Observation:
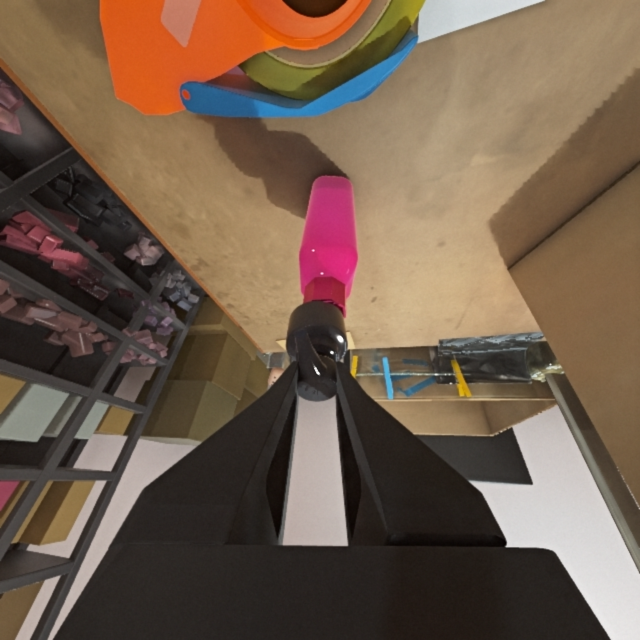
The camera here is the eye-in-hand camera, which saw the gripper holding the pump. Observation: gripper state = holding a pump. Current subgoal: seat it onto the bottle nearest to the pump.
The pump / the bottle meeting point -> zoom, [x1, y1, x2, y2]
[230, 230, 430, 430]
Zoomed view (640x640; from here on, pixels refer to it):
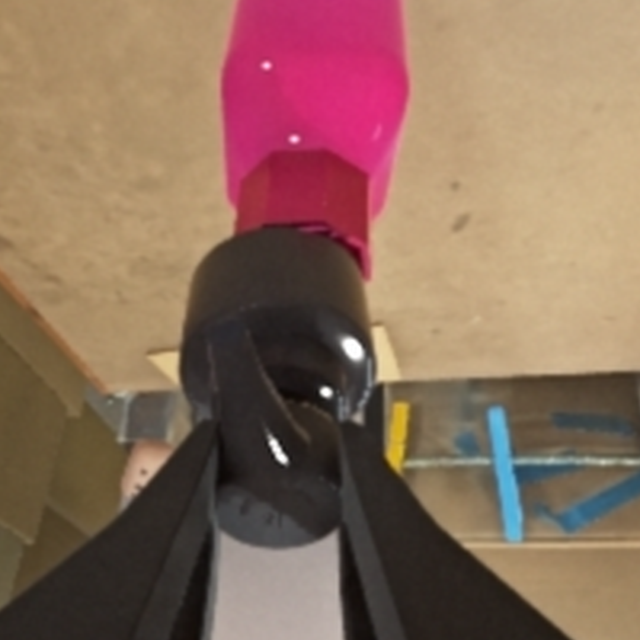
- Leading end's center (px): (277, 301)
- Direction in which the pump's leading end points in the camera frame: [-0.02, -0.60, 0.80]
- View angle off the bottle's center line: 54°
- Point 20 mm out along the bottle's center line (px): (297, 351)
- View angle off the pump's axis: 38°
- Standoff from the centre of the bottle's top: 9 mm
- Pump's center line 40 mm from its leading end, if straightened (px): (260, 501)
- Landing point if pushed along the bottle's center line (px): (280, 264)

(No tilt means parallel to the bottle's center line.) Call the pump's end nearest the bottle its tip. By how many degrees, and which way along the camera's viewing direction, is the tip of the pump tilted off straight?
19° away from the camera

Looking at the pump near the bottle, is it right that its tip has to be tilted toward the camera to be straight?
Yes

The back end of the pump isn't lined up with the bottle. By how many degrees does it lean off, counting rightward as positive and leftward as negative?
+4°

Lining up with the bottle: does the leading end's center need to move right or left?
Right

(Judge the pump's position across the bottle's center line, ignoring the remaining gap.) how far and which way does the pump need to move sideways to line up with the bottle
5 mm right
